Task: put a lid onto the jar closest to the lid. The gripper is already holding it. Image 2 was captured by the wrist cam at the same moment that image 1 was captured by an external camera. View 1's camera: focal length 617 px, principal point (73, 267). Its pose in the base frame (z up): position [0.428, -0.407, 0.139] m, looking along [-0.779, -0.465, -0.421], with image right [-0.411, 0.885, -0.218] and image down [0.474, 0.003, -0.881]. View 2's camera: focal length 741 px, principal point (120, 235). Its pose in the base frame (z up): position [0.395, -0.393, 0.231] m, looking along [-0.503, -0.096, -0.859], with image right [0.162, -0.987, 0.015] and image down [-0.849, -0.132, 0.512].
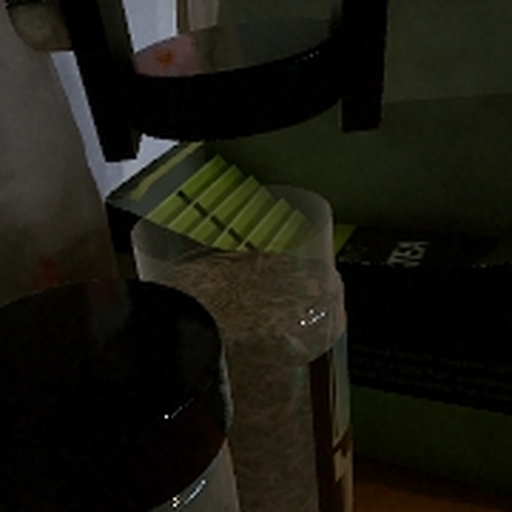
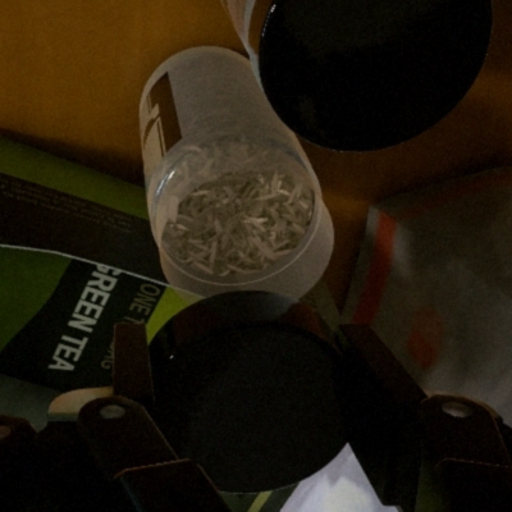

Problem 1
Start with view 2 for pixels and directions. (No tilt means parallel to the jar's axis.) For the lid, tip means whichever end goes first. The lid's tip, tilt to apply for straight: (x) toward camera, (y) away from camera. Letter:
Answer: x
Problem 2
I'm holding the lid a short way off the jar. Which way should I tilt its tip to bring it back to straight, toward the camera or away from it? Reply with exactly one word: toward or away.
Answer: toward
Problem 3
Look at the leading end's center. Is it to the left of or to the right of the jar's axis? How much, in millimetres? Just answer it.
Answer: 8 mm left
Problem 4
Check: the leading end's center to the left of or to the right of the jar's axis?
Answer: left
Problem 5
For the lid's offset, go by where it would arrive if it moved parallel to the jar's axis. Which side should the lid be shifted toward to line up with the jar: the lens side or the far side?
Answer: the lens side
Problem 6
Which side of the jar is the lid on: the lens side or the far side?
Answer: the far side
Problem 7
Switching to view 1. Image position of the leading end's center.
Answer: (231, 103)
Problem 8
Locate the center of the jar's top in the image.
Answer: (234, 282)
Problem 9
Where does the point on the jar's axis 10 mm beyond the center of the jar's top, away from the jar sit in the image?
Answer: (229, 240)
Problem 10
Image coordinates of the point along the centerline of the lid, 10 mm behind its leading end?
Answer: (227, 57)
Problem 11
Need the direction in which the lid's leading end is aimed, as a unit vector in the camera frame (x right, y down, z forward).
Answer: [0.21, 0.85, 0.49]
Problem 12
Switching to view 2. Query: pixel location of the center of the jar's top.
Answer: (236, 216)
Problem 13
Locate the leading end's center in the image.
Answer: (242, 377)
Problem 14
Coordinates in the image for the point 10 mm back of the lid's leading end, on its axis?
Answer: (248, 406)
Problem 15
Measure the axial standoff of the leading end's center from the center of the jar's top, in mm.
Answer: 33
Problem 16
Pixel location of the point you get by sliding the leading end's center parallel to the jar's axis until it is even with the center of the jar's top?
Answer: (222, 291)
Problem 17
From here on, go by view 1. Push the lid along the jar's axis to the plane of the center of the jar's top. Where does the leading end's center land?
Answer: (246, 237)
